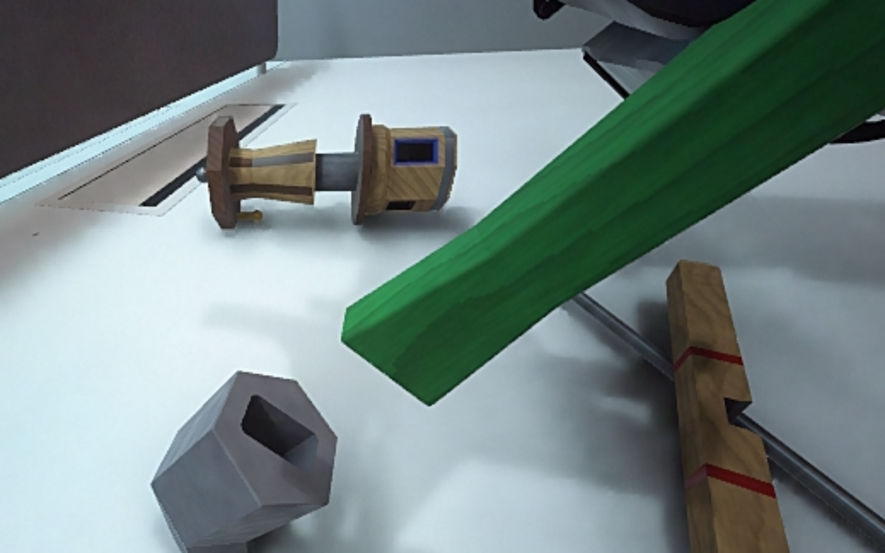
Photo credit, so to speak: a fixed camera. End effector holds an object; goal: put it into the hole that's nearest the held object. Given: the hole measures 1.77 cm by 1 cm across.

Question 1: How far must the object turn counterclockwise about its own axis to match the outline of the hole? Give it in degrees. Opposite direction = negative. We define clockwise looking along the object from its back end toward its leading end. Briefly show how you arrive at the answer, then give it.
Across its leading end, its midline runs from [338, 324] to [427, 391]
Matched to the hole, that would run from [338, 325] to [427, 390]
So it's rolled about 1° clockwise
So: 1
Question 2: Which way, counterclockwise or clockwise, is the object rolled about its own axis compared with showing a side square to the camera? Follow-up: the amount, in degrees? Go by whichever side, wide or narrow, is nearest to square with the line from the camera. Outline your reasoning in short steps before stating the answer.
Across its leading end, its midline runs from [338, 324] to [427, 391]
Square to the camera, that would run from [347, 313] to [423, 407]
So it's rolled about 29° counterclockwise
So: 29° counterclockwise
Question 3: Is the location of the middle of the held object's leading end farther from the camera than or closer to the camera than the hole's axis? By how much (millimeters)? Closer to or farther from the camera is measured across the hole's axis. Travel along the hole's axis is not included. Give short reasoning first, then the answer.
Leading end at [383, 358], hole at [281, 433]
Gap along the axis ≈ 33.0 mm
Pushed straight in, it lands at [254, 451]
Its miss has a component of 32.4 px closer to the camera
Scale that way ≈ 3.86 px/mm
Offset = 32.4 / 3.86 = 8.4 mm
So: 8.4 mm closer
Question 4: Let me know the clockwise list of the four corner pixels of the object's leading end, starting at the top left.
[342, 308], [425, 372], [429, 413], [335, 343]
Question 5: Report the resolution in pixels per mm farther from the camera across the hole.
3.6
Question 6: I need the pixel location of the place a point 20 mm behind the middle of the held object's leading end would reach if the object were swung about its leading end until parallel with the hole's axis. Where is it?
[526, 257]
